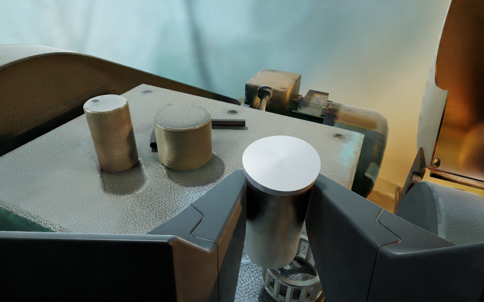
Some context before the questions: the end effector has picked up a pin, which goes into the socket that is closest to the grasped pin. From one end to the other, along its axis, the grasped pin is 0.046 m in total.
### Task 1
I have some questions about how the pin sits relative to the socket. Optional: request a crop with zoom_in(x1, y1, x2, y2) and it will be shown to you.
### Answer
zoom_in(140, 72, 370, 302)
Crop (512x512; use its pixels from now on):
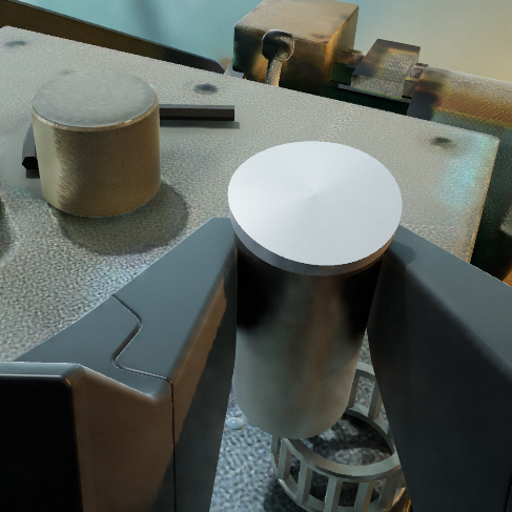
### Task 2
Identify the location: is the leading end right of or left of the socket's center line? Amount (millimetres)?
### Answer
10.1 mm left
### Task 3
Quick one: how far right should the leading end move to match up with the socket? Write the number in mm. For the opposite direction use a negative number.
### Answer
10.1
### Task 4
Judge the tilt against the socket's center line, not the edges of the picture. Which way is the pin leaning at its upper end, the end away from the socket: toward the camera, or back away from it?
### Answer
Toward the camera
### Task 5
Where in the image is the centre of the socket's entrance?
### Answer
(347, 412)
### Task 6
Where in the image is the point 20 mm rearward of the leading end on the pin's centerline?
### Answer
(299, 315)
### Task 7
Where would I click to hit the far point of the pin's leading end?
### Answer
(300, 336)
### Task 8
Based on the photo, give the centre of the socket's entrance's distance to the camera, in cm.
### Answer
12.9 cm
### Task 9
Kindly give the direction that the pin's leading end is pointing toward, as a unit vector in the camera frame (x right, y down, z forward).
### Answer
[0.00, 0.72, 0.69]
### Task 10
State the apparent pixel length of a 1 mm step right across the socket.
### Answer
6.0
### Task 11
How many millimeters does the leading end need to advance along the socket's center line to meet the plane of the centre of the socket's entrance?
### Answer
4.6 mm
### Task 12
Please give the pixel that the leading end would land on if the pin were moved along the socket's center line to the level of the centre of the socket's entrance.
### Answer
(288, 402)
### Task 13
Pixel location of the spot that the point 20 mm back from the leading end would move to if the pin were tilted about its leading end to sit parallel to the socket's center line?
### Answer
(301, 298)
